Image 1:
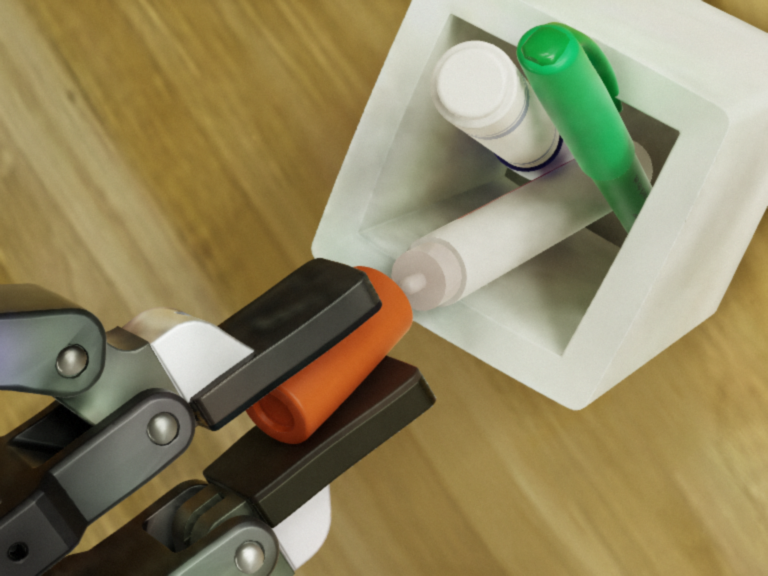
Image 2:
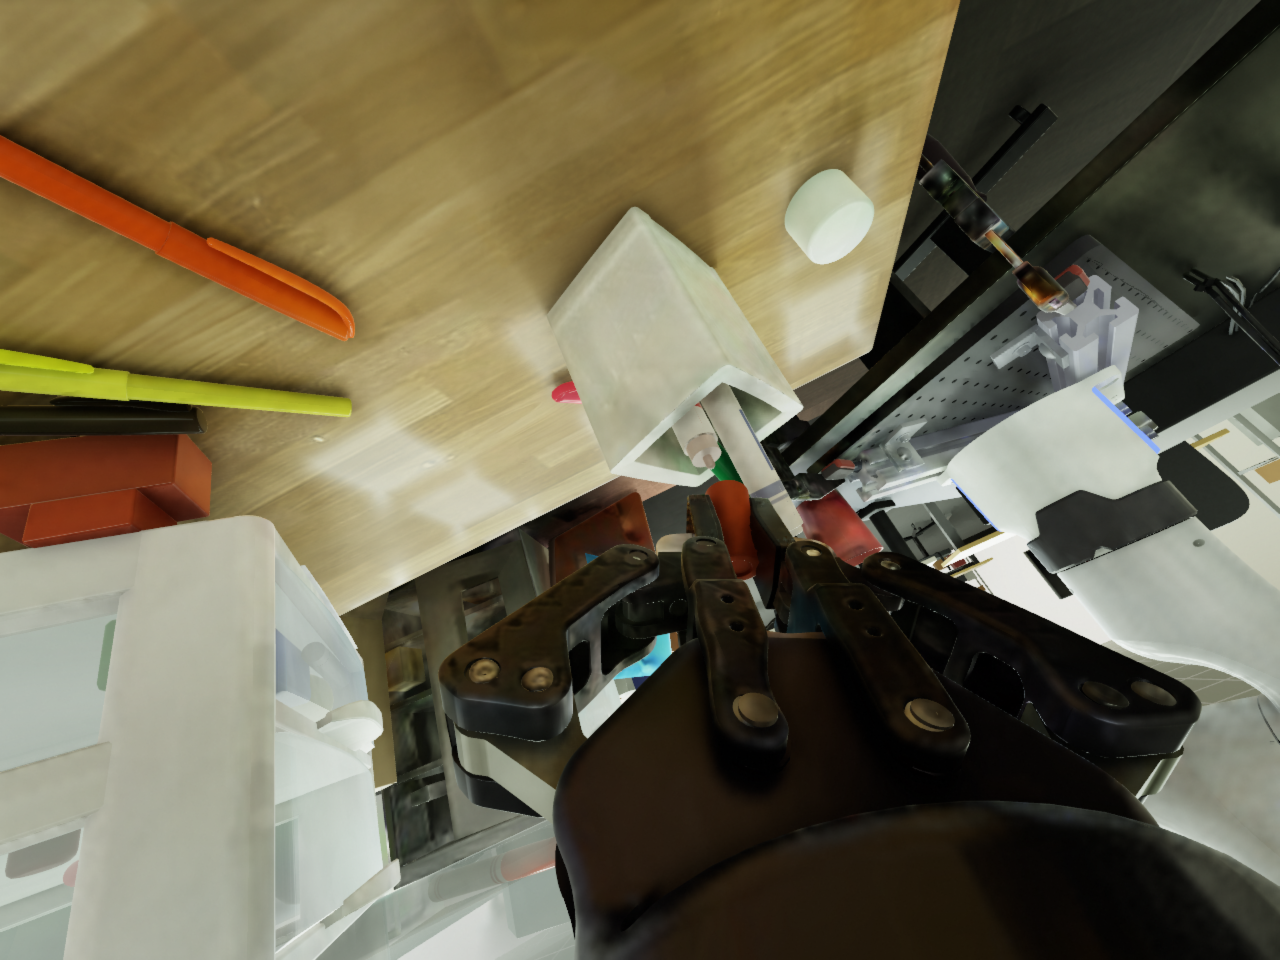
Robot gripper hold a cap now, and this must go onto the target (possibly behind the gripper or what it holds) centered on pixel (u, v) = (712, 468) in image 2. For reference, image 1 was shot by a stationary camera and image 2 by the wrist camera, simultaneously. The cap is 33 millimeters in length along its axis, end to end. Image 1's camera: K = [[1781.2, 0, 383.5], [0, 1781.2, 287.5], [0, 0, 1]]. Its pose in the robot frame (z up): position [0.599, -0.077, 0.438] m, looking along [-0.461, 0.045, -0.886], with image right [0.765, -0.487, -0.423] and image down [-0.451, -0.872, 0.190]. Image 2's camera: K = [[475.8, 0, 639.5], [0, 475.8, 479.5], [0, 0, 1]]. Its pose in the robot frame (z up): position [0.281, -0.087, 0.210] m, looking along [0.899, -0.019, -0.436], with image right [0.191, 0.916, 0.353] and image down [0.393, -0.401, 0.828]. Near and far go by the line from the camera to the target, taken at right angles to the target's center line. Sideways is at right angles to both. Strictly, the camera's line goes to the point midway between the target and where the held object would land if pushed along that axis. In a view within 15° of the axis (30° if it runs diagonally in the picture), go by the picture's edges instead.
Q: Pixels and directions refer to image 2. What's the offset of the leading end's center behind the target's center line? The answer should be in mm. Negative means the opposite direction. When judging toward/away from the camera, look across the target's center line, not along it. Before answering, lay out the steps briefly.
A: Image 2: leading end at (726, 495), target at (712, 468)
Image 1: leading end at (376, 300), target at (405, 287)
Let g be the gap along the axis, d the offset away from image 2's camera, and s the offset to the right in image 2
s ≈ 0.0 mm
In image 2 it looks 11.2 mm out along the axis: 0.92 g + 0.4 d = 11.2
In image 1 it looks 5.8 mm out along the axis: 0.45 g - 0.87 d + 0.2 s = 5.8
Solving: g = 12.3 mm, d = -0.3 mm
So: -0.3
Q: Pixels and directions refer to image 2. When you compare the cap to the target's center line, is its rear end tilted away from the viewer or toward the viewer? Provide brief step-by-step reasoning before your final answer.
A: If it were straight, the cap would be seen about 70° from end-on
It's seen about 45° from end-on
Its rear end leans 70 - 45 = 25° toward the viewer, so its leading end points away from the viewer
So: Toward
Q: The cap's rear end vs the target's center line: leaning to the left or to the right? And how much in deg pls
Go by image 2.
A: Left, 12°
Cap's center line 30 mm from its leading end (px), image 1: (282, 402)
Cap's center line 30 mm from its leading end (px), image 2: (737, 561)
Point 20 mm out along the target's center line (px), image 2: (735, 513)
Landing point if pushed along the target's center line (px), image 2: (712, 467)
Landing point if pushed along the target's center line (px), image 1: (404, 287)
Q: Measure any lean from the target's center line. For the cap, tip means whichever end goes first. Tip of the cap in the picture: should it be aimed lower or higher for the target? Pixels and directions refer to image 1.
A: lower
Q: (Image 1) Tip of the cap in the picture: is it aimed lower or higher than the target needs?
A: higher
